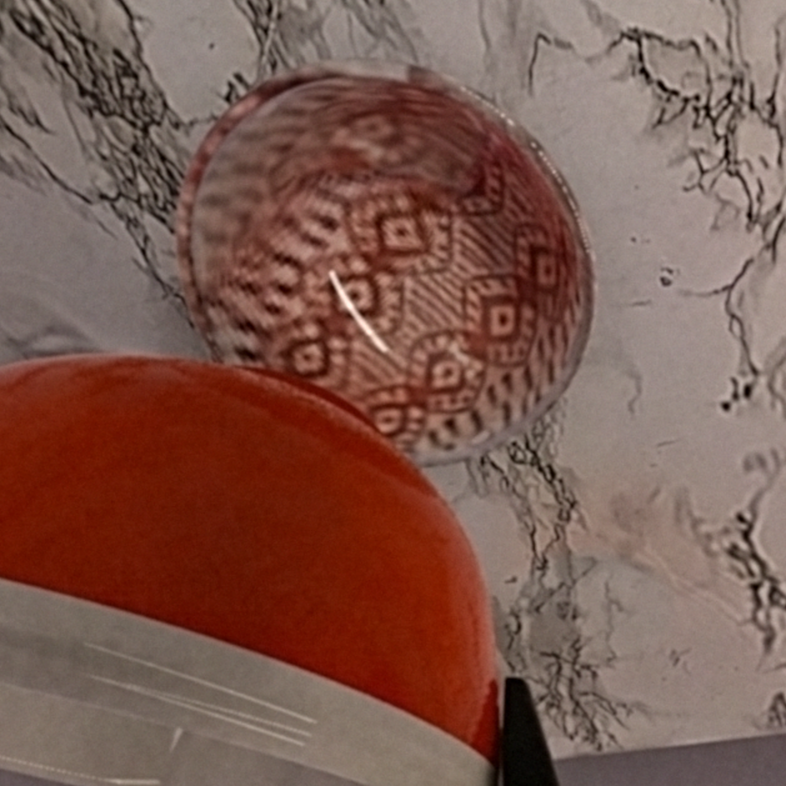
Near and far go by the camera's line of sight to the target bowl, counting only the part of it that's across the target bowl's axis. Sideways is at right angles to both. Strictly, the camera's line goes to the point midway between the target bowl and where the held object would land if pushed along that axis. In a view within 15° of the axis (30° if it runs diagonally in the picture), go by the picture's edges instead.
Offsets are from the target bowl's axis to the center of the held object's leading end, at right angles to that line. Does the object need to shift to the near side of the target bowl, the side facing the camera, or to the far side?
near
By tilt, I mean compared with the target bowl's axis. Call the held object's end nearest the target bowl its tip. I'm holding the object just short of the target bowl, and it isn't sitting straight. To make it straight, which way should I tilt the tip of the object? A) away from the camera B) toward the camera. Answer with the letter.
A
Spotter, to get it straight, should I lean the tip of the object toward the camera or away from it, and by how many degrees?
Away from the camera, 14.4°
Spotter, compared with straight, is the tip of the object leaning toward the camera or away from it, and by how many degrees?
Toward the camera, 14.4°
